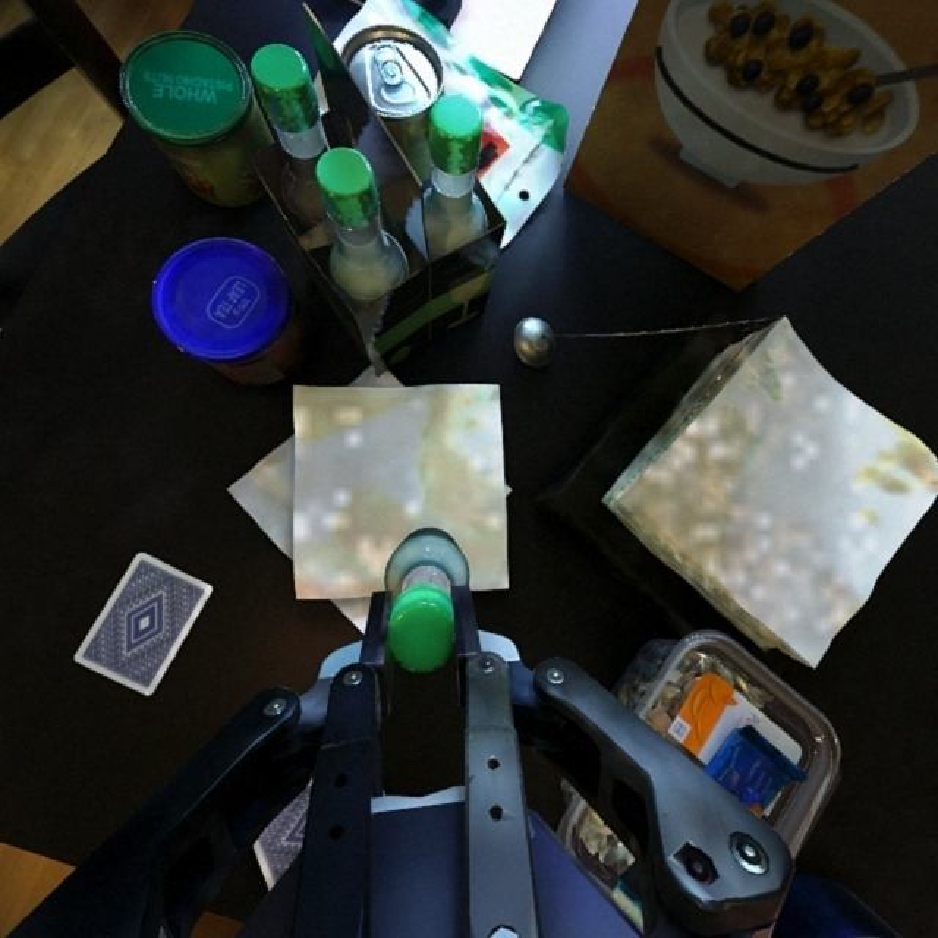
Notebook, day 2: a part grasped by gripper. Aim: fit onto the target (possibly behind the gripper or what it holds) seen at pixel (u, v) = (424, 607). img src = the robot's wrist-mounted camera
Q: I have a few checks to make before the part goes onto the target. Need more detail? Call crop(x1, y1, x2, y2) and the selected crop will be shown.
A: crop(330, 550, 480, 700)
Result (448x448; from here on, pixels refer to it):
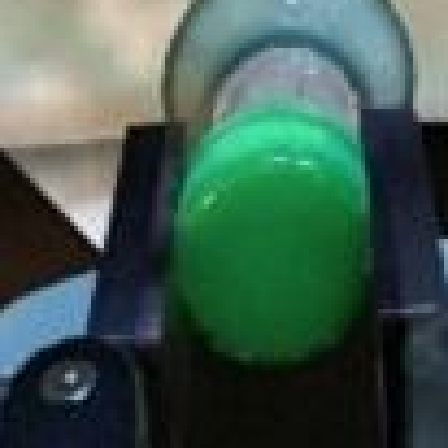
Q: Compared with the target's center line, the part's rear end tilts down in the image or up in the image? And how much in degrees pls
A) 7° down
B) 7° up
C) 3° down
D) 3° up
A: A
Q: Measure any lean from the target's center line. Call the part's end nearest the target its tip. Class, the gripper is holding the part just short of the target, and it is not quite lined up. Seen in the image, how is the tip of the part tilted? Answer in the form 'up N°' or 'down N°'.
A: up 7°
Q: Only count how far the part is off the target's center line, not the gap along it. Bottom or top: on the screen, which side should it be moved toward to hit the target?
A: top
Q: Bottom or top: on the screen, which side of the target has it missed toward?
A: bottom
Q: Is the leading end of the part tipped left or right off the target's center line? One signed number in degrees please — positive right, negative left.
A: 1
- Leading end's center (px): [280, 194]
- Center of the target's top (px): [280, 172]
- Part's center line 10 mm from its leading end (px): [277, 227]
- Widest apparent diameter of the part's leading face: 195 px
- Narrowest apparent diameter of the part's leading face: 188 px
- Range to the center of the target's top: 16.5 cm
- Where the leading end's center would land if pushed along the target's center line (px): [281, 190]
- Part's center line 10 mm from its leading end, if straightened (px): [279, 216]
